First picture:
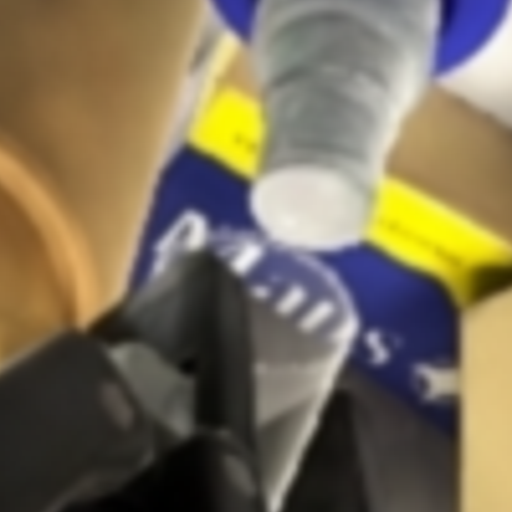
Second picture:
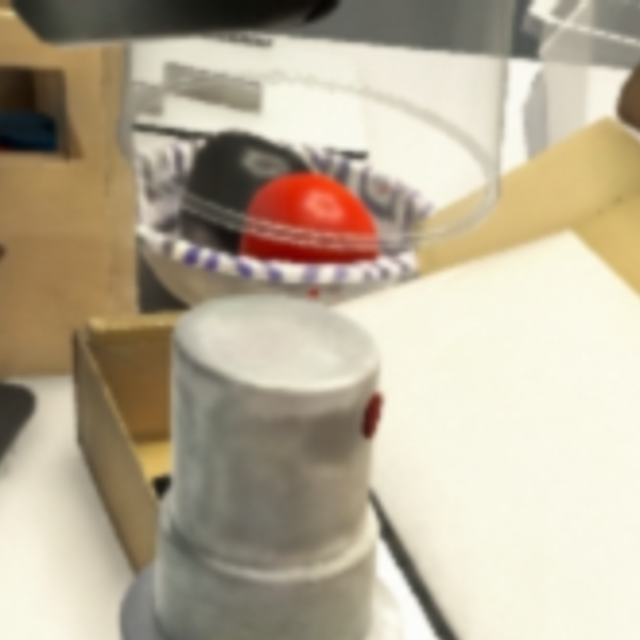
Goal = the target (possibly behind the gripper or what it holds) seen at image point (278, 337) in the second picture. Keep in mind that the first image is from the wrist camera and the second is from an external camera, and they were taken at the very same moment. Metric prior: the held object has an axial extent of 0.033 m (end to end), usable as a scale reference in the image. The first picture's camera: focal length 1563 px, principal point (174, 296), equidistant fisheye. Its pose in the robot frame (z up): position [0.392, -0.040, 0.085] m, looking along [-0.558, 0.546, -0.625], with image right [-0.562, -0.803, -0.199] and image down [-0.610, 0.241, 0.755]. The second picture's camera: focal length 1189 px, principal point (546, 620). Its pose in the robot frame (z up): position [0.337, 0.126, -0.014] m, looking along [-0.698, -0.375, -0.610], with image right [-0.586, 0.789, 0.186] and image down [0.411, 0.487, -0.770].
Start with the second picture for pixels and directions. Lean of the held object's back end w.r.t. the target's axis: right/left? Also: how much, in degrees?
right, 1 degree

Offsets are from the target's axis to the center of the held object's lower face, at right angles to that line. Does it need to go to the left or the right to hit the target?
left

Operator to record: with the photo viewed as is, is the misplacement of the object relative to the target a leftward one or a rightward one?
Rightward

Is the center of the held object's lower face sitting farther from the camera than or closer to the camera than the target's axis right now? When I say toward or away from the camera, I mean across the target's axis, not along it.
closer

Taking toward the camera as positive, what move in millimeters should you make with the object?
-5 mm

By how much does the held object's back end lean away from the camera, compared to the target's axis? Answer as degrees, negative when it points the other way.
-5

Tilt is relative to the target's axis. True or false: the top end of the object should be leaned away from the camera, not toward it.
True
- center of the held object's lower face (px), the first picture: (253, 302)
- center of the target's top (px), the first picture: (312, 209)
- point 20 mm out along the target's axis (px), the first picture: (290, 320)
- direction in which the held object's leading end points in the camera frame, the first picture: [0.29, -0.73, 0.61]
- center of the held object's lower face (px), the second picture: (315, 158)
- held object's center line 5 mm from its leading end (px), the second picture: (320, 90)
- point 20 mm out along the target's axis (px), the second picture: (291, 93)
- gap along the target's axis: 17 mm
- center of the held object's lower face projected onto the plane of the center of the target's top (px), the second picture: (301, 367)
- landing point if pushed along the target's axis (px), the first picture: (274, 208)
